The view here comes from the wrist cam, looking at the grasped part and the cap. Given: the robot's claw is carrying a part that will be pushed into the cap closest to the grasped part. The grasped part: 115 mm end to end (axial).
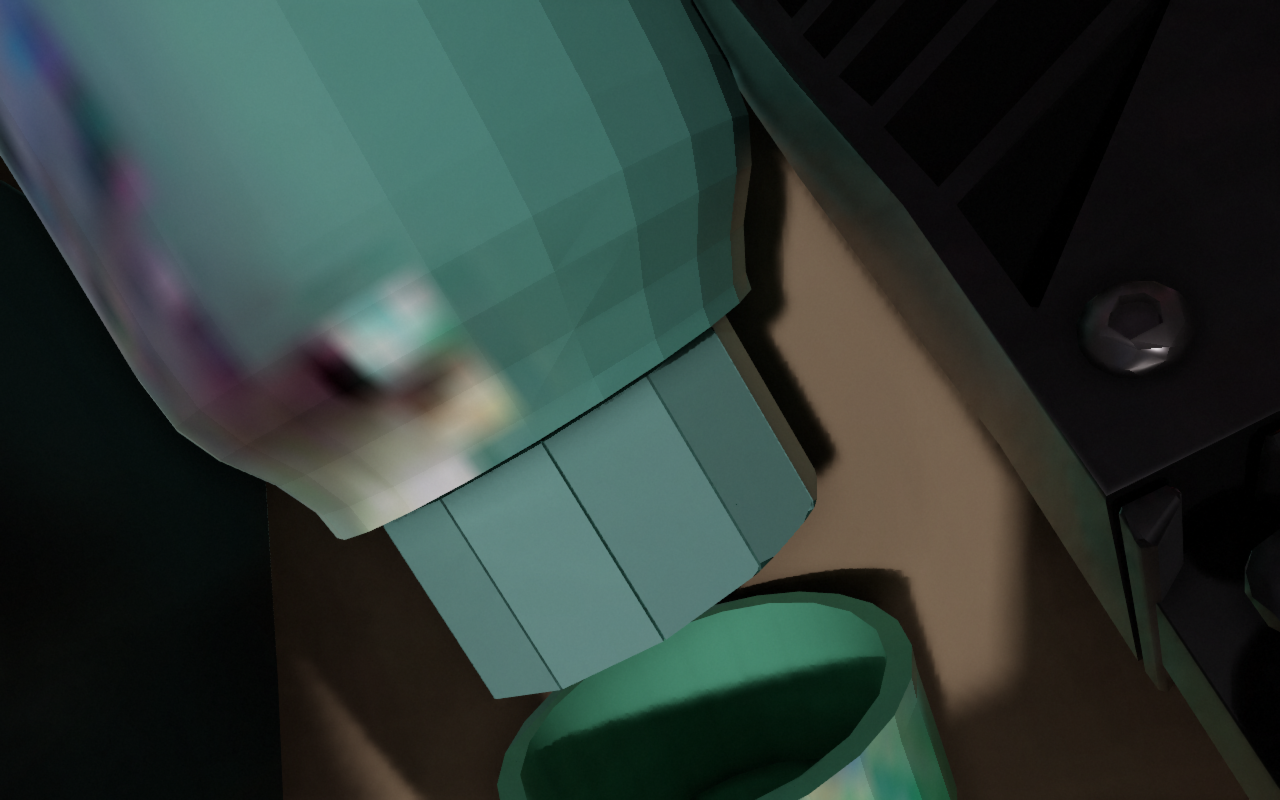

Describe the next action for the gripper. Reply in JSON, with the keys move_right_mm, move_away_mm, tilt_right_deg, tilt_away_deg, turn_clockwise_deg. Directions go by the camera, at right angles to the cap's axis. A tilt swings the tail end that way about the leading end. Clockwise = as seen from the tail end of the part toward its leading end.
{"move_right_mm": -0.2, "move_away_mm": 2.8, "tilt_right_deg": 9, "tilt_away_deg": -4, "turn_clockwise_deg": 0}
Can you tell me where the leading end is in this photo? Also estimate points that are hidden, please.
(648, 573)
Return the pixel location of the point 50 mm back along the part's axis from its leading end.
(338, 66)
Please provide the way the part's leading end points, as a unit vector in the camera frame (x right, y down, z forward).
[0.51, 0.85, 0.12]
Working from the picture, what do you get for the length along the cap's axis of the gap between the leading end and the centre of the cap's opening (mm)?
15 mm
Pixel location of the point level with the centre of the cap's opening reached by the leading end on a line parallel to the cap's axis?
(705, 715)
